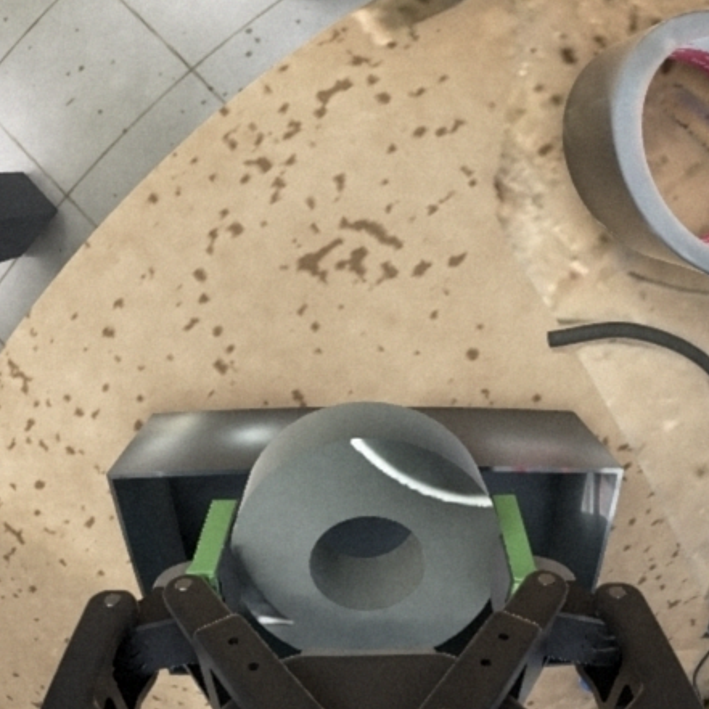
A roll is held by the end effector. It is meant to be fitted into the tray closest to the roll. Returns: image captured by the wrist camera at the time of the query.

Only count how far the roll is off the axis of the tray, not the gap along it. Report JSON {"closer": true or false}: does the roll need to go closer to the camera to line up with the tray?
{"closer": false}

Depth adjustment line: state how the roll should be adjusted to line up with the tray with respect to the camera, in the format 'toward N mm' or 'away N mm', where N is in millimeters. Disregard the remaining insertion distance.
away 33.1 mm
